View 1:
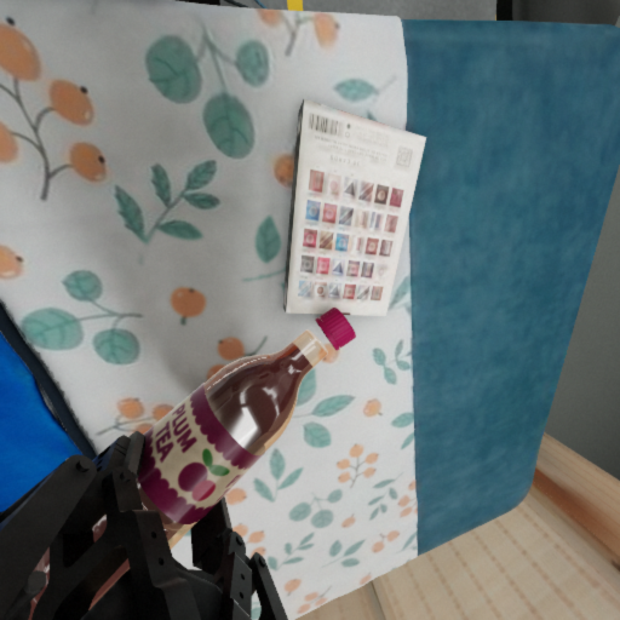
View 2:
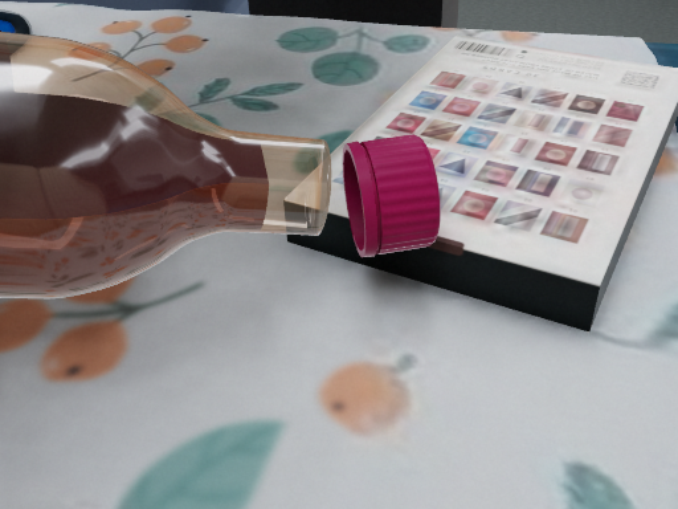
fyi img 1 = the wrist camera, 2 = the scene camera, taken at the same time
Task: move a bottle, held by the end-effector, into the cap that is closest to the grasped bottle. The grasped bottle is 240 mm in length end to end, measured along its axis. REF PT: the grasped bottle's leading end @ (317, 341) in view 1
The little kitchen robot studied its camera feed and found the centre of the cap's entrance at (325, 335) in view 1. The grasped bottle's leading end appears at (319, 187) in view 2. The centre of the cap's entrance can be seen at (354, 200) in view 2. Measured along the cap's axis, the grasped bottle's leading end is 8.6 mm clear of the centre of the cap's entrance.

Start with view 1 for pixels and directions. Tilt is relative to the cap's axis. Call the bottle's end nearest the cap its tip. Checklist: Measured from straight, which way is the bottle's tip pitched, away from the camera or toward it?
The tip is pitched 12.6° away from the camera.

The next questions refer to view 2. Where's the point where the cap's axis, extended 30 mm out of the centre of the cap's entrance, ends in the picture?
(241, 218)

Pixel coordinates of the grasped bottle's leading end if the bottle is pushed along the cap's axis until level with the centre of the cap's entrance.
(351, 182)

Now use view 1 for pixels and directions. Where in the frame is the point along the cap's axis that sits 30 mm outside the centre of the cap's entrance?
(295, 356)

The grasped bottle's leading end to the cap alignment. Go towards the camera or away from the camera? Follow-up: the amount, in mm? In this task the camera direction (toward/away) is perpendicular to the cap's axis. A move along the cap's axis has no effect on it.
Away, 4.8 mm

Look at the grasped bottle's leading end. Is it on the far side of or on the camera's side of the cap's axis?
Camera's side

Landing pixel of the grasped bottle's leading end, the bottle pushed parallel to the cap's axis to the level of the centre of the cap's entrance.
(326, 335)

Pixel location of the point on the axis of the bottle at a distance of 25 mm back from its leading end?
(293, 363)

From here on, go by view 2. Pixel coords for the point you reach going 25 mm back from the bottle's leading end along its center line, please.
(224, 181)

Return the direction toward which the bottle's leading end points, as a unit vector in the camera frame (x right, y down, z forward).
[0.96, 0.04, 0.27]
